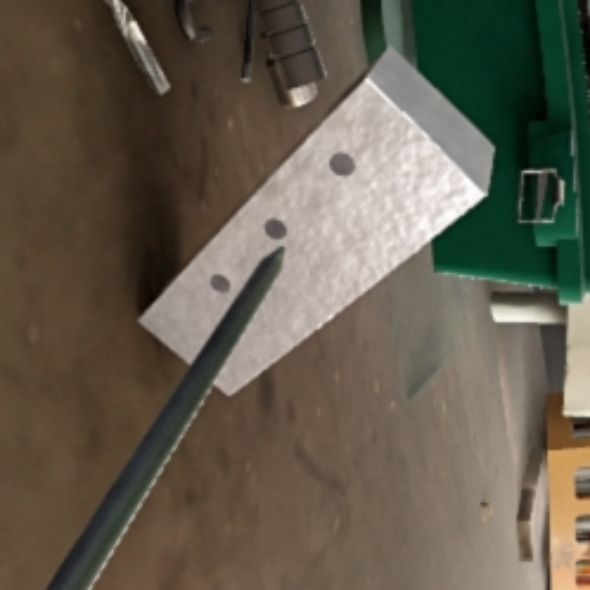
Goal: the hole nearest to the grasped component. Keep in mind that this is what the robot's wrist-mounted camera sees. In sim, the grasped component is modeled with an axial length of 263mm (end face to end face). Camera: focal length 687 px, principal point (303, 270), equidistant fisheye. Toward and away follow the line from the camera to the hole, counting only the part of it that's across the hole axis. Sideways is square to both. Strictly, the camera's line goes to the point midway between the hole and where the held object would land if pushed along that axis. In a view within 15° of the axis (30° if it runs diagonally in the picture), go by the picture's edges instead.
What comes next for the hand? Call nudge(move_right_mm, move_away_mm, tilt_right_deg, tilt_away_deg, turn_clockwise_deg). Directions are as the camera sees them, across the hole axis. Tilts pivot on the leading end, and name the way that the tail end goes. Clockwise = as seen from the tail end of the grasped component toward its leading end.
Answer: nudge(-4.2, 3.9, 1, 0, 0)
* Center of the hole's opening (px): (275, 229)
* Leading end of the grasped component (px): (282, 249)
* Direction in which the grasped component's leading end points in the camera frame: [0.31, -0.54, 0.79]
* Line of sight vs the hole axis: 37°
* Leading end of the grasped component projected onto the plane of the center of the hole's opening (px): (295, 227)
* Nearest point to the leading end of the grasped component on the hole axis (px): (261, 250)
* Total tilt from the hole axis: 1°
